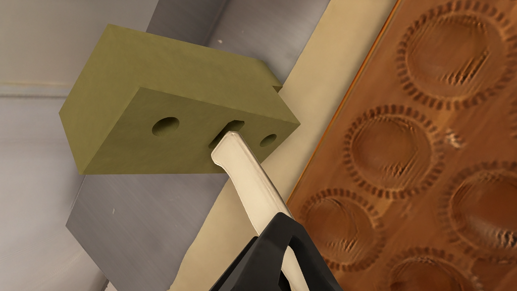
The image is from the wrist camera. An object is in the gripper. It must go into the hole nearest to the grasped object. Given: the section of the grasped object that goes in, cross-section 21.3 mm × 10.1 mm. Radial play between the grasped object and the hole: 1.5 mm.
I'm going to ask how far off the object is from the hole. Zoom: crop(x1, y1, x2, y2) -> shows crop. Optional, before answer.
crop(140, 90, 280, 230)
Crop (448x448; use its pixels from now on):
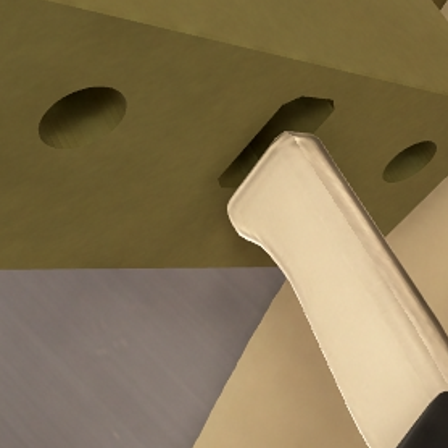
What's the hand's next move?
Swing the object's back end 6° away from the camera, pivoting on its leading end. Twist it 3° clockwise, as seen from its back end. Shift the object 3.4 mm right and 1.8 mm toward the camera. Then push it straight in.
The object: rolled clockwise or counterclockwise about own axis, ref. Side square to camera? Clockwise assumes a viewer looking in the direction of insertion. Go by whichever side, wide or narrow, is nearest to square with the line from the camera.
Counterclockwise
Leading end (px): [267, 167]
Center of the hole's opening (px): [276, 144]
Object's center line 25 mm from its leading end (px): [331, 275]
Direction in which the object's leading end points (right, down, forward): [-0.47, -0.71, 0.52]
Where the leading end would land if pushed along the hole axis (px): [262, 158]
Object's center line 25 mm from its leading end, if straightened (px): [336, 280]
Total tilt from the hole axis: 6°
